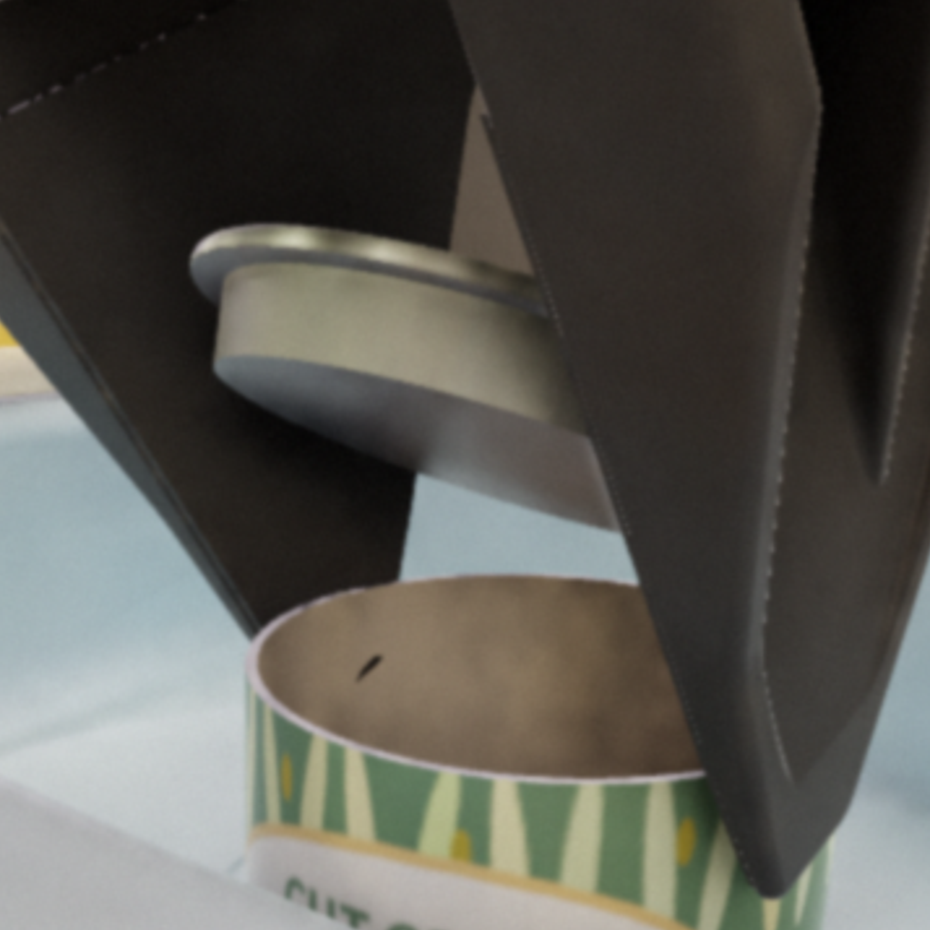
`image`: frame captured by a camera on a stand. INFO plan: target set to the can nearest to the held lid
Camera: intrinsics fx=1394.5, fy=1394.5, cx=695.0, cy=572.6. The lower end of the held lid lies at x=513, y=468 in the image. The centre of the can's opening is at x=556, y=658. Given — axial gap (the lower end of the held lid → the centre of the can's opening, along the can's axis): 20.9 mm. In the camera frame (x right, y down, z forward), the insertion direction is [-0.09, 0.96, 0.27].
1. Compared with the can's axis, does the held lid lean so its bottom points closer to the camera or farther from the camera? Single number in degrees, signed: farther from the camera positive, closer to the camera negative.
-21
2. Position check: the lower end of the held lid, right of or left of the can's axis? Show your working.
Bottom at x=513, y=468, can at x=556, y=658
Gap along the axis ≈ 20.9 mm
Pushed straight in, it lands at x=502, y=673
Its miss has a component of 53.1 px left
Scale that way ≈ 9.9 px/mm
Offset = 53.1 / 9.9 = 5.4 mm
=> Left
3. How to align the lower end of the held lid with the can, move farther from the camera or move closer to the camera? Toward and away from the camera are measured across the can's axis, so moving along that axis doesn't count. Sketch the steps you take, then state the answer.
Bottom at x=513, y=468, can at x=556, y=658
Gap along the axis ≈ 20.9 mm
Pushed straight in, it lands at x=502, y=673
Its miss has a component of 17.9 px closer to the camera
Scale that way ≈ 3.39 px/mm
Offset = 17.9 / 3.39 = 5.3 mm
=> Farther
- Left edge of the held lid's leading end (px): x=218, y=378
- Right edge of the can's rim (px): x=838, y=672
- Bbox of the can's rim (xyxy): [257, 575, 840, 779]
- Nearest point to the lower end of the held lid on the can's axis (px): x=569, y=460
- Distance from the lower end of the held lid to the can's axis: 7.5 mm
